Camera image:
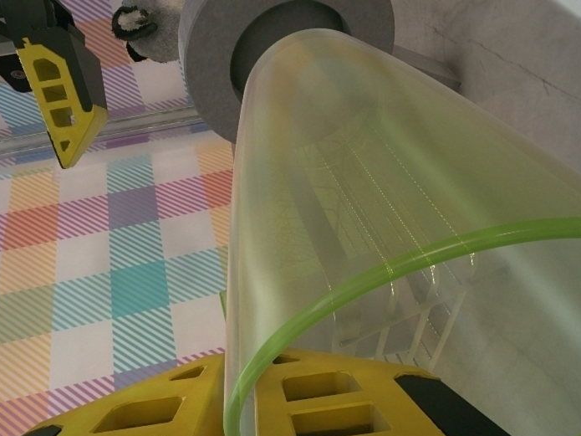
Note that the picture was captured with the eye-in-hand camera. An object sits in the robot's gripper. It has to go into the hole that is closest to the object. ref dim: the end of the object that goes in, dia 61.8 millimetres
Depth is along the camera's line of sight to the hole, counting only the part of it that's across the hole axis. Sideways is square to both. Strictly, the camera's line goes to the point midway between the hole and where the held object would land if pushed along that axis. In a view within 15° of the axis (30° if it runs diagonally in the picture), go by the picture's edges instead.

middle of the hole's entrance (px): (292,67)
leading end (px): (311,101)
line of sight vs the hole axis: 35 degrees
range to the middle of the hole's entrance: 23.9 cm
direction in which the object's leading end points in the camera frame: [-0.13, -0.64, 0.76]
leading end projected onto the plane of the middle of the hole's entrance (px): (283,45)
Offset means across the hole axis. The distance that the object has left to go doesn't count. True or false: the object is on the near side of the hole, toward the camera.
True
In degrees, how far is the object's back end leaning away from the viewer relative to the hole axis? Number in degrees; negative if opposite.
-14
